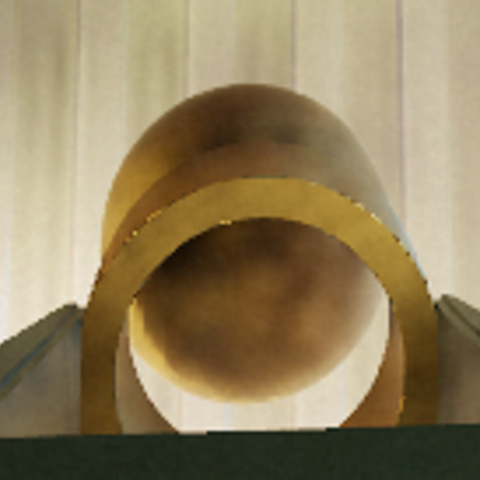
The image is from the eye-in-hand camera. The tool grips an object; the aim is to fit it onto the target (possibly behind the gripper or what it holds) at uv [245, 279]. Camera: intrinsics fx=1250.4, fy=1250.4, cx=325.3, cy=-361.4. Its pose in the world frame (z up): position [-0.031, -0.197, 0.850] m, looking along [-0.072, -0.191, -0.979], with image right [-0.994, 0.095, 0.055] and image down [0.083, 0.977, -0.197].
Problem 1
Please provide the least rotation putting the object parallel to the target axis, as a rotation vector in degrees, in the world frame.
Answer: [3, 0, 0]
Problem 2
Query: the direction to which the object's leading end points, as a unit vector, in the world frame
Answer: [0.00, -0.06, -1.00]
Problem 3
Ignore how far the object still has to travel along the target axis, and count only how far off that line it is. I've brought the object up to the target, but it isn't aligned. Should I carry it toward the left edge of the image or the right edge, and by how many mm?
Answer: The left edge, 1.7 mm
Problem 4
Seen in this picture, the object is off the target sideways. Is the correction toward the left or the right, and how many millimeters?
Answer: Toward the left, 1.7 mm
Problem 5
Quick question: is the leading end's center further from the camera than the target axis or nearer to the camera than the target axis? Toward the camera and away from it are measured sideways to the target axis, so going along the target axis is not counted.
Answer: Further
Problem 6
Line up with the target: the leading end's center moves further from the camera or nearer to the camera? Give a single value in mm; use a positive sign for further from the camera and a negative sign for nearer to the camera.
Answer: -3.4
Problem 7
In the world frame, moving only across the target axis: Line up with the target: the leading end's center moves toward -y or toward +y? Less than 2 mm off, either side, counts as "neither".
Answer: -y
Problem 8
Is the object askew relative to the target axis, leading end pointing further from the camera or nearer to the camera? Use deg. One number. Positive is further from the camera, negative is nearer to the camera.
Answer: -3
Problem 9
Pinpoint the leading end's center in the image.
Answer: (259, 316)
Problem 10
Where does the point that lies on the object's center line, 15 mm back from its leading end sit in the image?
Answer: (260, 369)
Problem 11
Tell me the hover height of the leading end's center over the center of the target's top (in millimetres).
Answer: 2.5 mm
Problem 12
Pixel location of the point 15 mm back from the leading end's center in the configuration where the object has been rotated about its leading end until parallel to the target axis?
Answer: (260, 361)
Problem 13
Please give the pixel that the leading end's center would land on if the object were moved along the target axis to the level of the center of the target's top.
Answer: (259, 309)
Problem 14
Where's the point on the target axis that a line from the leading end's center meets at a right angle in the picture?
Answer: (245, 285)
